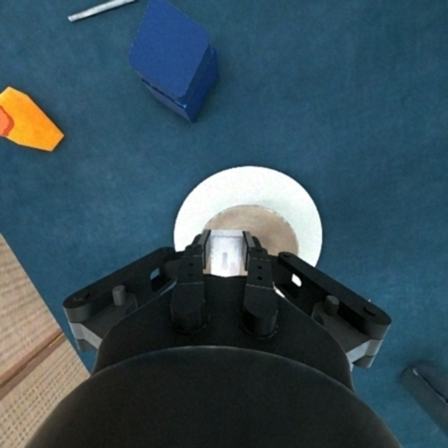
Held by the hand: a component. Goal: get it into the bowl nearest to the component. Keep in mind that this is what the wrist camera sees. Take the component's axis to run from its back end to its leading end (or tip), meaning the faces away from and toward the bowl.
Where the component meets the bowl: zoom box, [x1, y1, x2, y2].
[110, 150, 340, 380]
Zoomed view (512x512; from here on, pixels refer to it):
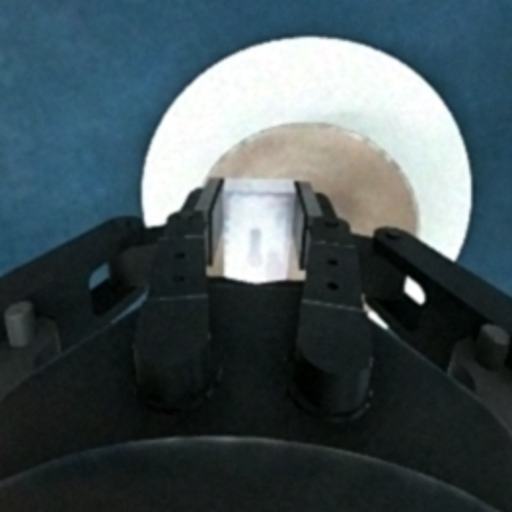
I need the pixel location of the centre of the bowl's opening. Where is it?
(303, 237)
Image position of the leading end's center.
(257, 229)
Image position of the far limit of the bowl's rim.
(310, 332)
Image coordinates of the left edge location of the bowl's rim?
(195, 245)
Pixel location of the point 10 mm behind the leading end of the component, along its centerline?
(256, 242)
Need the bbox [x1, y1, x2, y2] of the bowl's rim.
[194, 127, 415, 332]
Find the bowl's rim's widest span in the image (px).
221 px
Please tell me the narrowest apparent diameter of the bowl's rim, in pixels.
202 px
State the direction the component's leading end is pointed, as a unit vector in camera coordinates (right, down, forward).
[0.04, -0.46, 0.89]
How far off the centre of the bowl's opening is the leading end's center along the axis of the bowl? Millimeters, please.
11.6 mm
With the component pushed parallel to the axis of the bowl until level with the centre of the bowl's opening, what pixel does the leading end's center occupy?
(258, 220)
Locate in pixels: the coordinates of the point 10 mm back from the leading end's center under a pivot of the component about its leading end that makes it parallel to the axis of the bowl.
(256, 238)
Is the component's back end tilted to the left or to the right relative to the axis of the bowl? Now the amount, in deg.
left, 1.3°
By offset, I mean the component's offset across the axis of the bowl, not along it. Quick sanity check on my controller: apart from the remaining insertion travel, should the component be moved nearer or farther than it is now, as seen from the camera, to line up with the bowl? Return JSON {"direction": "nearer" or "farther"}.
{"direction": "farther"}
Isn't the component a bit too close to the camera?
Yes
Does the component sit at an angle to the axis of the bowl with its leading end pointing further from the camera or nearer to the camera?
nearer
